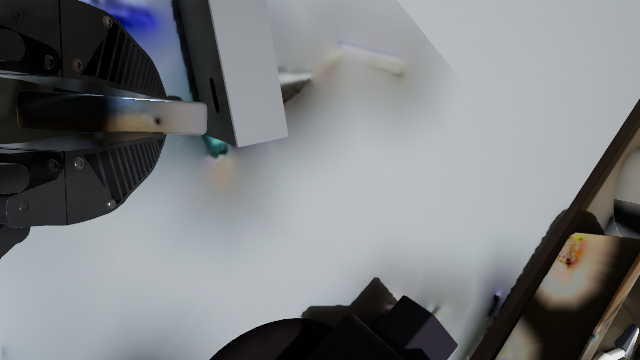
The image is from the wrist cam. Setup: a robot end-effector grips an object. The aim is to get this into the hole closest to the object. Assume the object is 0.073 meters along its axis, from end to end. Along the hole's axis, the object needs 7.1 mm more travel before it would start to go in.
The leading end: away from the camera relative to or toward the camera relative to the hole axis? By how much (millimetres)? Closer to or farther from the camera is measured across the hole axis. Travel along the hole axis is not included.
Hard to tell from this view: probably between 9 mm toward and 2 mm away. I'd look again from closer, or from another side.
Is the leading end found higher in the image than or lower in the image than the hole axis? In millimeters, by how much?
lower, 10 mm
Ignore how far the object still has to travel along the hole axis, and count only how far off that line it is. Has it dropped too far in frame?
Yes
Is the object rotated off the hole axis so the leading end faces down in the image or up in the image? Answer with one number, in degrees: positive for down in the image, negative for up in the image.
13
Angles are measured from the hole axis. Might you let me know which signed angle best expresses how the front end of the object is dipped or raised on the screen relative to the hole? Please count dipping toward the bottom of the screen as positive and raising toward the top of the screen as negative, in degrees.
+13°
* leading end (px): [206, 119]
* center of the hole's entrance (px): [214, 95]
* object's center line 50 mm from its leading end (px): [84, 113]
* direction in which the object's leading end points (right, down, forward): [0.86, -0.03, 0.51]
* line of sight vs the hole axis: 78°
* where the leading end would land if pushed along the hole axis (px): [221, 116]
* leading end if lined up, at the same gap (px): [199, 97]
